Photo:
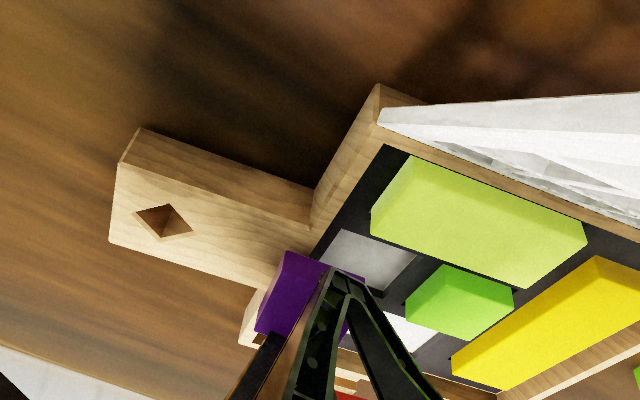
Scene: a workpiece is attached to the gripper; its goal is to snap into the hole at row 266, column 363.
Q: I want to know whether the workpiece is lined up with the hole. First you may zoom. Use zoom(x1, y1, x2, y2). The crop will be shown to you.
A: zoom(190, 60, 530, 400)
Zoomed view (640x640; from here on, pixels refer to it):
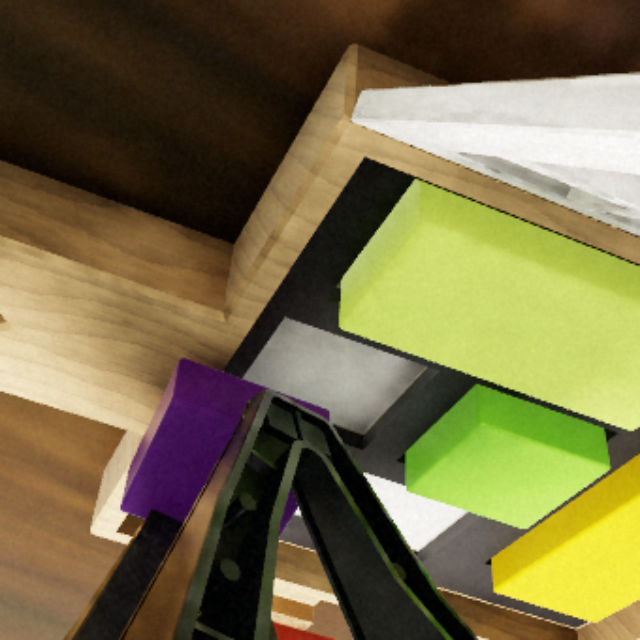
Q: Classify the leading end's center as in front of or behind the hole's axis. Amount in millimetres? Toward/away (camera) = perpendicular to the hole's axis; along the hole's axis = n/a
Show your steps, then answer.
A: Leading end at (227, 438), hole at (326, 388)
Gap along the axis ≈ 13.5 mm
Pushed straight in, it lands at (236, 375)
Its miss has a component of 2.8 px toward the viewer
Scale that way ≈ 3.25 px/mm
Offset = 2.8 / 3.25 = 0.9 mm
Answer: in front, 0.9 mm
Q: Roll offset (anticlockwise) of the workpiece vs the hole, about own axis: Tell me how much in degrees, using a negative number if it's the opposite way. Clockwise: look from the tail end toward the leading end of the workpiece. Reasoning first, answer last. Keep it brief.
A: Across its leading end, its midline runs from (153, 412) to (298, 463)
Matched to the hole, that would run from (154, 412) to (298, 463)
So it's rolled about 1° anticlockwise
Answer: +1
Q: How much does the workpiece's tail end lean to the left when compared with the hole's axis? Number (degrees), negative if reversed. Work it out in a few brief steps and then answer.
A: Leading end at (227, 438)
10 mm back along its center line: (222, 479)
If it were straight, that would be at (219, 489)
The difference has a component of 2.7 px to the right
At about 6.03 px/mm, that's 2.7 / 6.03 = 0.4 mm
Its tail end leans asin(0.4 / 10) = 2° that way, so its leading end points to the left
Answer: -2
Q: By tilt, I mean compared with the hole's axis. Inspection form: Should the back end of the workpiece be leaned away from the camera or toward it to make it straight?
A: The back end should be leaned 15° away from the camera.
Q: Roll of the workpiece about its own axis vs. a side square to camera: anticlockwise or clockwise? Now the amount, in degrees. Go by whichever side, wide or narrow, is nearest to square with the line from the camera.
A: clockwise, 17°
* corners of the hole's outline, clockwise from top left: (284, 316), (440, 370), (363, 450), (222, 405)
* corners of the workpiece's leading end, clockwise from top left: (181, 354), (331, 408), (268, 513), (128, 466)
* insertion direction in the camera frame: [0.11, -0.72, 0.68]
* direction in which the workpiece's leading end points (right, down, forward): [0.06, -0.52, 0.85]
